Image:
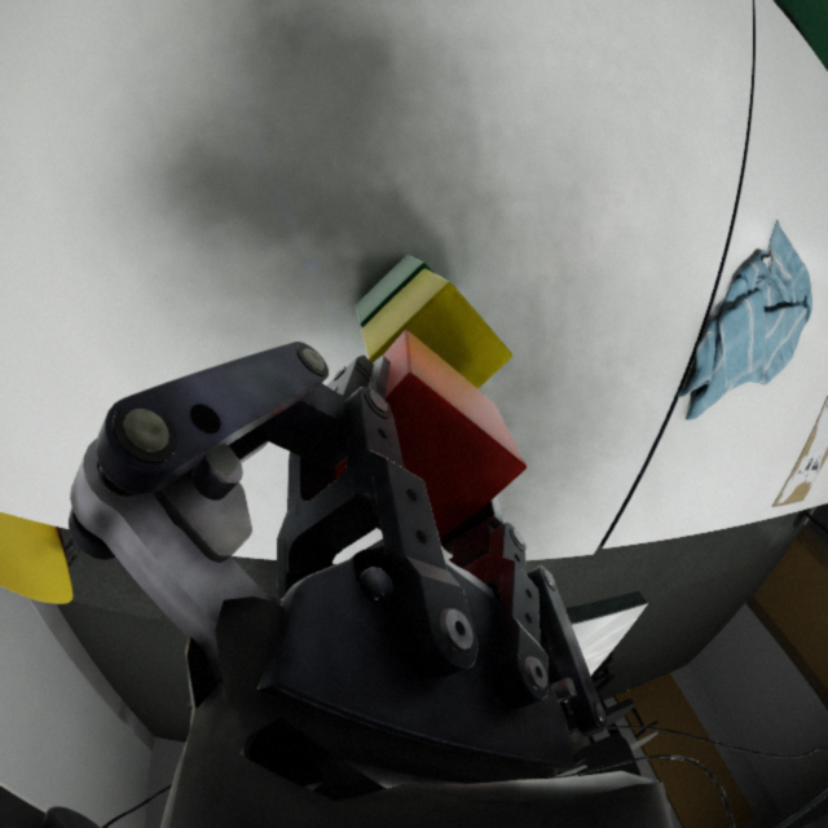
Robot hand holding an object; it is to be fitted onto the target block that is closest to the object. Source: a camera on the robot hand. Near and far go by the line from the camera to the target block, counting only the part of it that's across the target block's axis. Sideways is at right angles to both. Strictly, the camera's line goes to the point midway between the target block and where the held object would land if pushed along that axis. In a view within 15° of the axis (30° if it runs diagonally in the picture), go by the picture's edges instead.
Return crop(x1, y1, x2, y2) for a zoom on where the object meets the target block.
crop(220, 160, 560, 500)
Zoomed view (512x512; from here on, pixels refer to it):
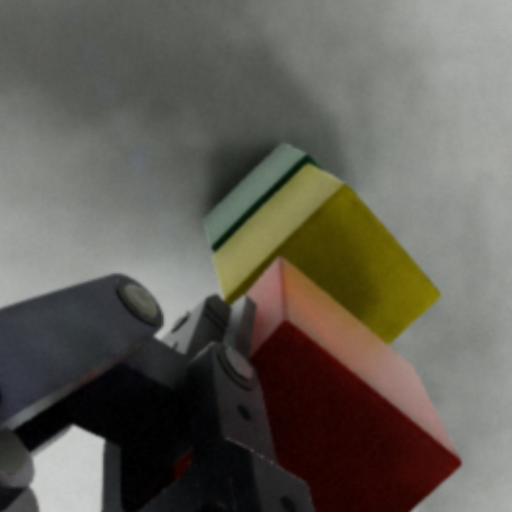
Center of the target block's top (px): (338, 297)
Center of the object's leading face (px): (289, 377)
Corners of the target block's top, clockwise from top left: (221, 301), (346, 181), (444, 295), (330, 400)
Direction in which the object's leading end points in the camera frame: [-0.04, -0.44, 0.90]
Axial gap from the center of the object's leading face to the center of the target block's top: 21 mm
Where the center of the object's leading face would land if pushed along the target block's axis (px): (276, 347)
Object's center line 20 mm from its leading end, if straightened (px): (305, 414)
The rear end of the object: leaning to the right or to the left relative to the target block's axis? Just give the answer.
Left
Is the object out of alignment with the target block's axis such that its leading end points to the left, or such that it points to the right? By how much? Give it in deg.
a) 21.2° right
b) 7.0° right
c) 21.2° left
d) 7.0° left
b
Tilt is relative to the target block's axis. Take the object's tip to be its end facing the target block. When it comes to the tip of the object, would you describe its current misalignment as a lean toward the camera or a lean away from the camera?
Away
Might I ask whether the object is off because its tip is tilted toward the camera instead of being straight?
No
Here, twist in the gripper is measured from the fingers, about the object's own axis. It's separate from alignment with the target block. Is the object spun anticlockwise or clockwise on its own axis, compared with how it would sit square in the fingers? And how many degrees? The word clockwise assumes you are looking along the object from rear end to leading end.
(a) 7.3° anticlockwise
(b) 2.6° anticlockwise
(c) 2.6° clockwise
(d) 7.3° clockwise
a
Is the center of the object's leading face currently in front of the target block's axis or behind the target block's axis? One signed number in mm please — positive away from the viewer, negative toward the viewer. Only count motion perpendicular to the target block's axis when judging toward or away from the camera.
+4
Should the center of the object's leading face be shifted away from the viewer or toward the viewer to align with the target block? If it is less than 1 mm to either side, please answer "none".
Toward
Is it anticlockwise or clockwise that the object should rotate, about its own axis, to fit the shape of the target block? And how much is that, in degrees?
6.3° clockwise
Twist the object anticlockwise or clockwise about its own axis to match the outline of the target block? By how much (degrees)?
6.3° clockwise
